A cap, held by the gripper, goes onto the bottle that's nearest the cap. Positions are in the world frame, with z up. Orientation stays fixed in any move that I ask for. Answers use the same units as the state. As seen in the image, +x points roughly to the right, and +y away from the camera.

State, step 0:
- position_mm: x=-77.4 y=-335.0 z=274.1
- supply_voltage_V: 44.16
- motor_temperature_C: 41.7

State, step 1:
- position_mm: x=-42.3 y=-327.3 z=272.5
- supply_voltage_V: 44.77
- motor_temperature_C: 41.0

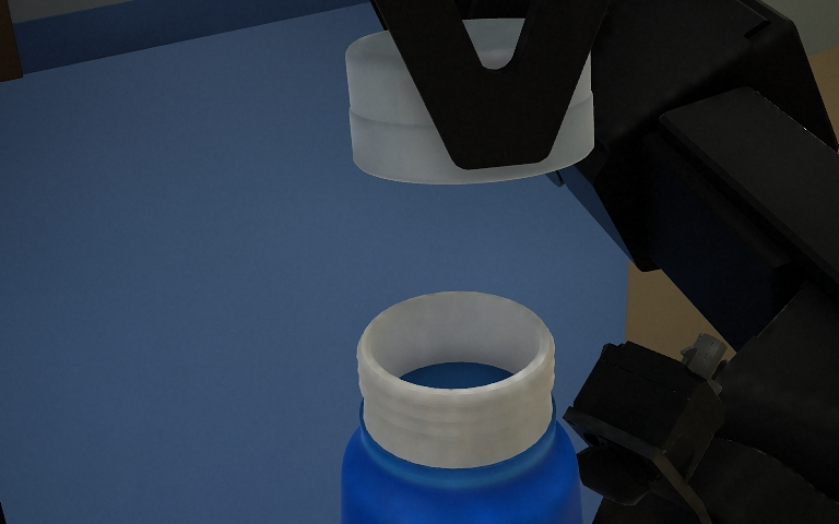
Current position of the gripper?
x=-42.3 y=-327.3 z=272.5

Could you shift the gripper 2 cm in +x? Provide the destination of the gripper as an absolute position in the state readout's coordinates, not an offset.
x=-22.3 y=-327.3 z=272.5
